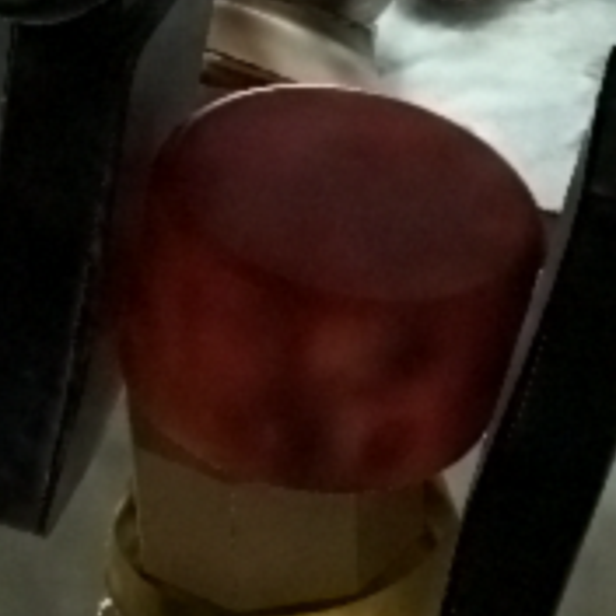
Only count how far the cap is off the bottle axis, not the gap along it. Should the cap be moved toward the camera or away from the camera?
away from the camera
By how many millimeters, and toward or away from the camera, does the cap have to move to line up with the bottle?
2.2 mm away from the camera.
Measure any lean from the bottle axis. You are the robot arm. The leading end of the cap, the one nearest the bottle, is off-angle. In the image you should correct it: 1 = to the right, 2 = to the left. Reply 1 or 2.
1
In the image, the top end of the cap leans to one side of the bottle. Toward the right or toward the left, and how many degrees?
Toward the right, 11.8°
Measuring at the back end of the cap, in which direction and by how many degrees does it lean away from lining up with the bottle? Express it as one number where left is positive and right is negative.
-11.8°
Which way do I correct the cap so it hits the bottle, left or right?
left
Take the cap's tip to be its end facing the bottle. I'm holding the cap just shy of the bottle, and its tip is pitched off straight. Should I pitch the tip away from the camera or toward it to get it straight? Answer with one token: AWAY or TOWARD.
TOWARD
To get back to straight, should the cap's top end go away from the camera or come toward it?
Away
